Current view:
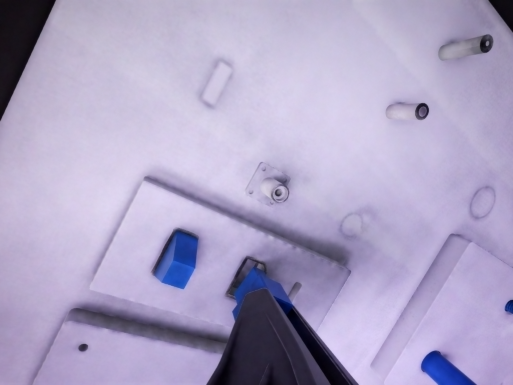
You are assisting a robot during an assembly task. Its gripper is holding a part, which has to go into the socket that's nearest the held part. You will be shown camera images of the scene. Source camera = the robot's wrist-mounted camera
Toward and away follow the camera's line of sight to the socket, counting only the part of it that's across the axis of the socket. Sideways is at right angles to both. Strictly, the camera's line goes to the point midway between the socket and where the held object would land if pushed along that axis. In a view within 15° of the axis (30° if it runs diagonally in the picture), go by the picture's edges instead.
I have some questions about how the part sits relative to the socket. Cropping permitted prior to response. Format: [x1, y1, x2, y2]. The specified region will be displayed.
[200, 220, 300, 320]
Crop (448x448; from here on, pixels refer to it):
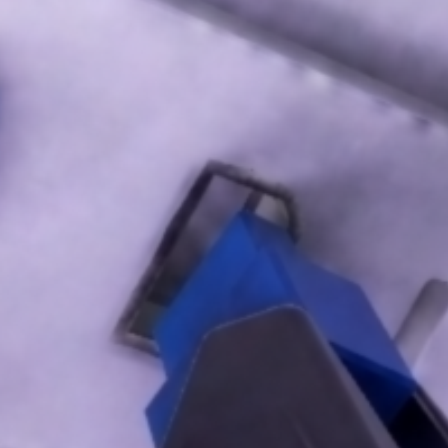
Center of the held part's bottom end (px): [225, 285]
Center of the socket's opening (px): [215, 269]
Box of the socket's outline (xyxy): [131, 176, 288, 354]
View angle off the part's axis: 38°
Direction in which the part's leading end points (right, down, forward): [-0.27, -0.30, 0.92]
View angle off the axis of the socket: 35°
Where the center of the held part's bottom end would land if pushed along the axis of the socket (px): [217, 269]
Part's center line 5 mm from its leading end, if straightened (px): [240, 311]
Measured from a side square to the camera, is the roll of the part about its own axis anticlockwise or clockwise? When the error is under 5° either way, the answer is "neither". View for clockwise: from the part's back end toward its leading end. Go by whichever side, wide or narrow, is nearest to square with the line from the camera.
Anticlockwise
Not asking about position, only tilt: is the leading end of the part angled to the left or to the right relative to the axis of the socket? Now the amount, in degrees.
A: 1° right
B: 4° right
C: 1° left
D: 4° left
B
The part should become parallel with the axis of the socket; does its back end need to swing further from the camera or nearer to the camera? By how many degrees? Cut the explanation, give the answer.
Nearer, 1°
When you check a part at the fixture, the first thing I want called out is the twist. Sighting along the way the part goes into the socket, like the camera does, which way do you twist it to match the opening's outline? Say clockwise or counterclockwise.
counterclockwise
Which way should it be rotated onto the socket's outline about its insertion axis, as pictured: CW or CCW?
CCW
